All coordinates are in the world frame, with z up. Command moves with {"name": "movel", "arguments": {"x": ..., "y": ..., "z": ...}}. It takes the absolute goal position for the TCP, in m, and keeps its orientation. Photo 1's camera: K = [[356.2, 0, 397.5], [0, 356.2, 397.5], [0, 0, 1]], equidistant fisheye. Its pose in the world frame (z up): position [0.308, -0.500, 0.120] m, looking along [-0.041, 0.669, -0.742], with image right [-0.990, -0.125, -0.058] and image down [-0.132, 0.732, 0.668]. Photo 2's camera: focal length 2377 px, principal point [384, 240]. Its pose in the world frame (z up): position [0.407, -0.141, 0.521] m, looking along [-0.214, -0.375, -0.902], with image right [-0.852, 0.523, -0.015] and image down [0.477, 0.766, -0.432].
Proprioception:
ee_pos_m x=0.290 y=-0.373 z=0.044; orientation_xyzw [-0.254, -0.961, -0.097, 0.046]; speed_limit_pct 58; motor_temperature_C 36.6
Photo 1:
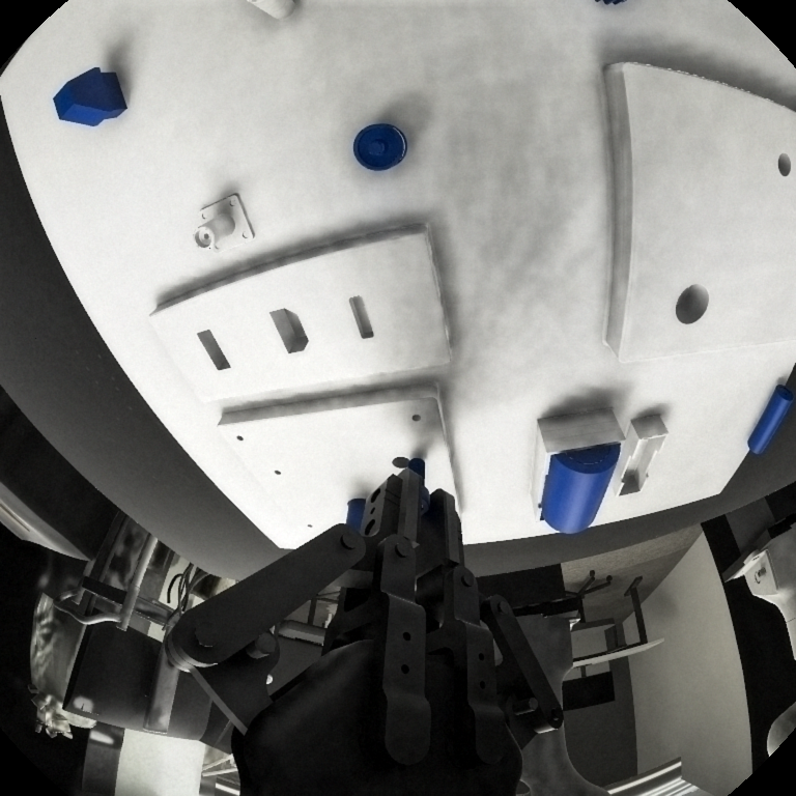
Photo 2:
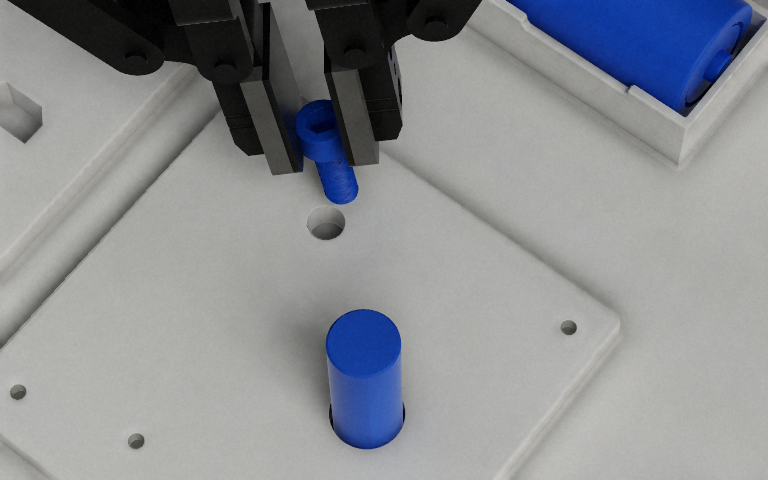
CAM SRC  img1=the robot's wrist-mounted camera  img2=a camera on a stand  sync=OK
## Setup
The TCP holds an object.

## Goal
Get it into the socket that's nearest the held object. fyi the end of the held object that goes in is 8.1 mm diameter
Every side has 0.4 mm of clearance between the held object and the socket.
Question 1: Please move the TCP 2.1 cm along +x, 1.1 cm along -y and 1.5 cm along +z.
{"name": "movel", "arguments": {"x": 0.311, "y": -0.384, "z": 0.059}}
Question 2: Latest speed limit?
58%
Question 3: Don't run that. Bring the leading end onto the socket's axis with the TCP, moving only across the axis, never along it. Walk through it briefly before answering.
Now at x=0.290 y=-0.373 z=0.044
Move by x=0.007 y=0.004 z=0.000
x: 0.290 + 0.007 = 0.297
y: -0.373 + 0.004 = -0.369
z: 0.044 + 0.000 = 0.044
Answer: {"name": "movel", "arguments": {"x": 0.297, "y": -0.369, "z": 0.044}}
